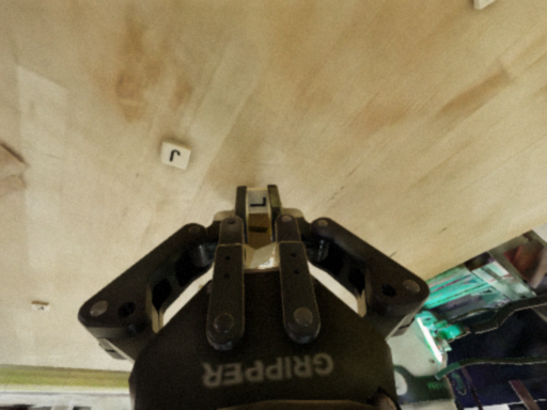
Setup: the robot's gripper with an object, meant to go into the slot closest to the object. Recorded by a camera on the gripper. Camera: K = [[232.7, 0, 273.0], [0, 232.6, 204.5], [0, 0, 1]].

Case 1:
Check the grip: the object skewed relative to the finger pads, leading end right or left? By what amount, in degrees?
0 deg
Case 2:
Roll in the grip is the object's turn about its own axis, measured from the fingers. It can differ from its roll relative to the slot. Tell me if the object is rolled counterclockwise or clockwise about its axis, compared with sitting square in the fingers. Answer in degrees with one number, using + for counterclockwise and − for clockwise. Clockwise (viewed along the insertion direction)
-1
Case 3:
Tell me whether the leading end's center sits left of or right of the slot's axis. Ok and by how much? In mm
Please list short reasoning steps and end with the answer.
Leading end at (258, 211), slot at (255, 229)
Gap along the axis ≈ 12.9 mm
Pushed straight in, it lands at (255, 223)
Its miss has a component of 1.8 px left
Scale that way ≈ 1.3 px/mm
Offset = 1.8 / 1.3 = 1.4 mm
Answer: Left, 1.4 mm
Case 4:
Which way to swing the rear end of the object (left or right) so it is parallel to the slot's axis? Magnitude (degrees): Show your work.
Leading end at (258, 211)
10 mm back along its center line: (258, 200)
If it were straight, that would be at (261, 202)
The difference has a component of 3.8 px left
At about 1.4 px/mm, that's 3.8 / 1.4 = 2.7 mm
Its rear end leans asin(2.7 / 10) = 16° that way, so its leading end points right
Answer: Right, 16 deg
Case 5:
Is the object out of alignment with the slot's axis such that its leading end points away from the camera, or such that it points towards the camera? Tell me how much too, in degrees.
Towards, 12 deg
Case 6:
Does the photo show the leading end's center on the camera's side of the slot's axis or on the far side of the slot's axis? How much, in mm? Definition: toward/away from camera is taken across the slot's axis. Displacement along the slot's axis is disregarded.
Far side, 5.7 mm
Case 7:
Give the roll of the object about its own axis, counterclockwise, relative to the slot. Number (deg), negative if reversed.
-2
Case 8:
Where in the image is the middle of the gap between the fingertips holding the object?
(258, 196)
